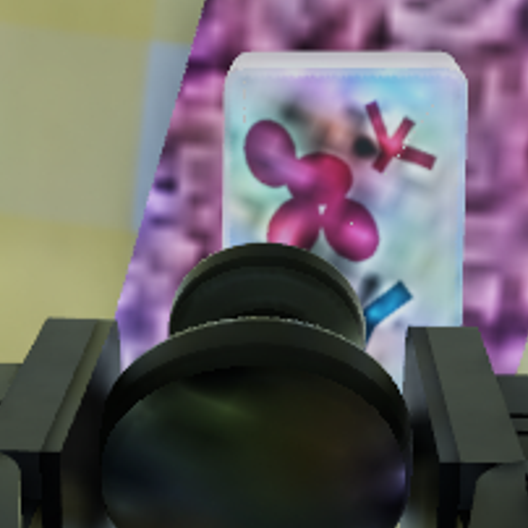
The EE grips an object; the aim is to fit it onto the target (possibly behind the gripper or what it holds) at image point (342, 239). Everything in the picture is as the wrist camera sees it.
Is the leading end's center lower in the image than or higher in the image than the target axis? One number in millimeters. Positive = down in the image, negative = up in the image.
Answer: 2.1
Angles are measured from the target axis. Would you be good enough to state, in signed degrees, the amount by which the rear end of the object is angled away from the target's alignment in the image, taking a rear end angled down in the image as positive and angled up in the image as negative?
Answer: +19°
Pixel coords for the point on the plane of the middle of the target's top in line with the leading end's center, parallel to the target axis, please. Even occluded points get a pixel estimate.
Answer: (276, 255)
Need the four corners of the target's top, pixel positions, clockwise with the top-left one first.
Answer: (220, 69), (469, 69), (458, 401), (223, 399)
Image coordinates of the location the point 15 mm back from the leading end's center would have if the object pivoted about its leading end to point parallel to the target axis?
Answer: (262, 362)
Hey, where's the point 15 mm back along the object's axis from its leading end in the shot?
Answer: (263, 407)
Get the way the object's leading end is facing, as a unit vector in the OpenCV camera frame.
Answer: [0.05, -0.57, 0.82]
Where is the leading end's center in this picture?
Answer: (267, 321)
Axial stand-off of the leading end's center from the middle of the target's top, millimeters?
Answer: Can't tell exactly from nearly end-on: about 26 to 47 mm. A look from the side would settle it.
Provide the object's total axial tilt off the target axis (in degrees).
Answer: 19
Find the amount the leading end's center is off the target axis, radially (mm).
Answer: 8.5
